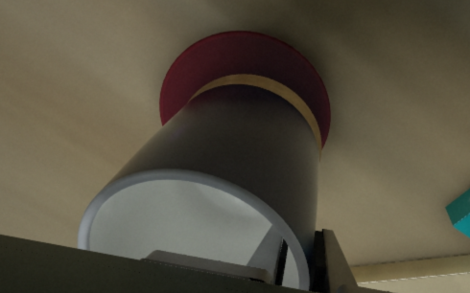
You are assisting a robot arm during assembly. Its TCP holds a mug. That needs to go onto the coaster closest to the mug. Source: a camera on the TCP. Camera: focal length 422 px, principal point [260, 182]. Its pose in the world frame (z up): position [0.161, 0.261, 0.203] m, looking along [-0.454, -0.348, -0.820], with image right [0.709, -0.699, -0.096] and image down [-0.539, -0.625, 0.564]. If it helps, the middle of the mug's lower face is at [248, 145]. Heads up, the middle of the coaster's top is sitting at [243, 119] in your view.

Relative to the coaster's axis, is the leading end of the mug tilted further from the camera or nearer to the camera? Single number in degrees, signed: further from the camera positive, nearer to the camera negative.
+3

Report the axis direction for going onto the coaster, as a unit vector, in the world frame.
[0.00, 0.00, -1.00]

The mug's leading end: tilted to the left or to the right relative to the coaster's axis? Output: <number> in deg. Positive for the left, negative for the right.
-5

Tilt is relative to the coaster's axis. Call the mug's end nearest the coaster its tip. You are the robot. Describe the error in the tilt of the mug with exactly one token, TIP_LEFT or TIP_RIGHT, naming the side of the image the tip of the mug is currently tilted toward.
TIP_RIGHT

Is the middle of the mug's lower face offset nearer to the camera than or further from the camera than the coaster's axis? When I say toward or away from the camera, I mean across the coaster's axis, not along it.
Further

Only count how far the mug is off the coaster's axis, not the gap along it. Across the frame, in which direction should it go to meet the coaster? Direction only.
left

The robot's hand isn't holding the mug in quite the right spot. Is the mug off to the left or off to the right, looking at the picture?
It's off to the right.

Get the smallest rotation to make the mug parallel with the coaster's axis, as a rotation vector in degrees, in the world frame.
[6, 0, 0]

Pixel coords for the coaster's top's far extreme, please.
[226, 187]

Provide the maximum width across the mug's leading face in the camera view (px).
146

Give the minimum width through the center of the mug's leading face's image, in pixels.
129

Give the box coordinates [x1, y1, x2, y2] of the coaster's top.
[160, 33, 330, 189]

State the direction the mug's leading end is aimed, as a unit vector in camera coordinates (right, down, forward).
[0.17, -0.49, 0.85]

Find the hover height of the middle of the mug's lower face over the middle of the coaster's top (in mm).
5.8

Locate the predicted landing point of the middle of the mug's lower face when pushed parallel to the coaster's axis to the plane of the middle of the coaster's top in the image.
[249, 140]

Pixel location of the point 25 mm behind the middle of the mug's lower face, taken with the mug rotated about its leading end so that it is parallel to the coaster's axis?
[242, 171]
